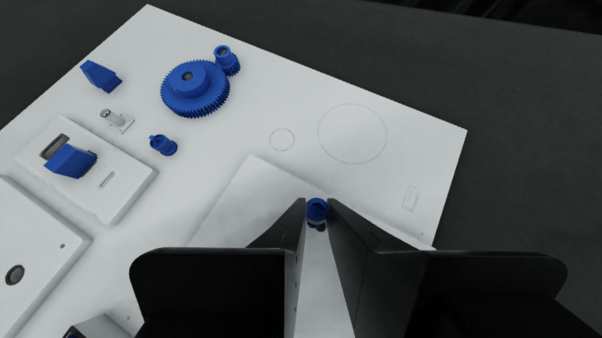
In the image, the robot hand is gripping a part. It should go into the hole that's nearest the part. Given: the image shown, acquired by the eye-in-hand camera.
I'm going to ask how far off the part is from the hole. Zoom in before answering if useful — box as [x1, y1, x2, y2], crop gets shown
[260, 180, 360, 280]
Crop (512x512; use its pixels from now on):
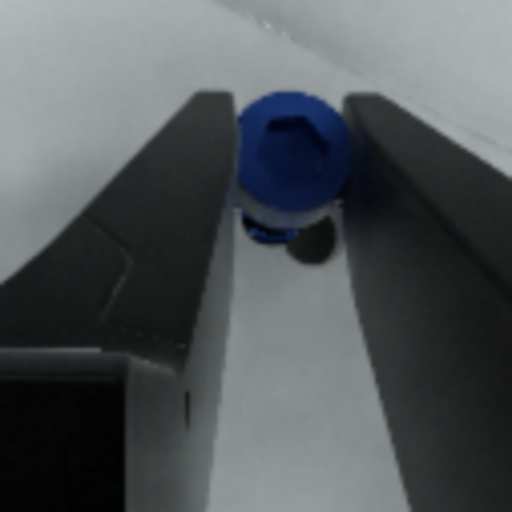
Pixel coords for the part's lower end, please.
[271, 213]
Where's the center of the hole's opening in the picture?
[312, 230]
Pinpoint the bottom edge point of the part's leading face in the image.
[272, 246]
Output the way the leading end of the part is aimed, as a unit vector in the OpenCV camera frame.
[-0.02, 0.47, 0.88]
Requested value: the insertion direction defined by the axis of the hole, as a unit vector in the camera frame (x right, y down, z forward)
[0.03, 0.33, 0.94]
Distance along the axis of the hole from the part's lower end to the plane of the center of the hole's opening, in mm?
Hard to tell when looking along the axis: about 0 to 13 mm. A side view would settle it.
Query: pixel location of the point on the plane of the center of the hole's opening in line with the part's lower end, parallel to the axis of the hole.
[269, 218]
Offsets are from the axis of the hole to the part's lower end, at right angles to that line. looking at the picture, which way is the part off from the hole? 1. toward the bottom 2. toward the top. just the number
2
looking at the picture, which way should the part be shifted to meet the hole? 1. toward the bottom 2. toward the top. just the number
1
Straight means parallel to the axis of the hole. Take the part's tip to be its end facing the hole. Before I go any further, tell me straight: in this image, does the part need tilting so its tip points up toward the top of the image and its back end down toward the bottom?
Yes
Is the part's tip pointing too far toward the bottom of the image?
Yes
